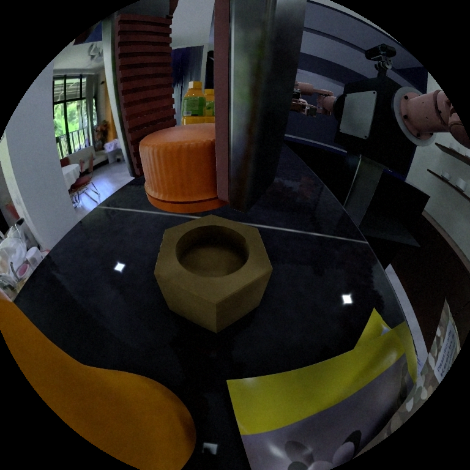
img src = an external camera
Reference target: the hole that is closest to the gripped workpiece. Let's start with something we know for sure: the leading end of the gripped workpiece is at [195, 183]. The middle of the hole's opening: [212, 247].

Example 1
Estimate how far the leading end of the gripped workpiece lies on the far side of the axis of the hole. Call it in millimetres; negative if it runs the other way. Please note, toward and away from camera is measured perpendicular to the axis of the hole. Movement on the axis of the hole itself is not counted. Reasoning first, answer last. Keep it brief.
Lower end at [195, 183], hole at [212, 247]
Gap along the axis ≈ 34.5 mm
Pushed straight in, it lands at [199, 258]
Its miss has a component of 10.5 px toward the camera
Scale that way ≈ 1.55 px/mm
Offset = 10.5 / 1.55 = 6.8 mm
=> -6.8

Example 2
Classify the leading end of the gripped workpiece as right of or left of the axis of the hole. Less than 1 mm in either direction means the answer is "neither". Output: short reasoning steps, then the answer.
Lower end at [195, 183], hole at [212, 247]
Gap along the axis ≈ 34.5 mm
Pushed straight in, it lands at [199, 258]
Its miss has a component of 13.2 px left
Scale that way ≈ 2.2 px/mm
Offset = 13.2 / 2.2 = 6.0 mm
=> Left

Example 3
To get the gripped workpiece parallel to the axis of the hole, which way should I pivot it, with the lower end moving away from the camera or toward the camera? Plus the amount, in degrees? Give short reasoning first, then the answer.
Lower end at [195, 183]
10 mm back along its center line: [193, 154]
If it were straight, that would be at [195, 153]
The difference has a component of 0.6 px toward the camera
At about 0.73 px/mm, that's 0.6 / 0.73 = 0.8 mm
Its rear end leans asin(0.8 / 10) = 5° that way, so its lower end points away from the camera
=> Toward, 5°
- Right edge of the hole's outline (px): [249, 245]
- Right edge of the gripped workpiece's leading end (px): [245, 180]
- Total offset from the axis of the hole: 9.1 mm
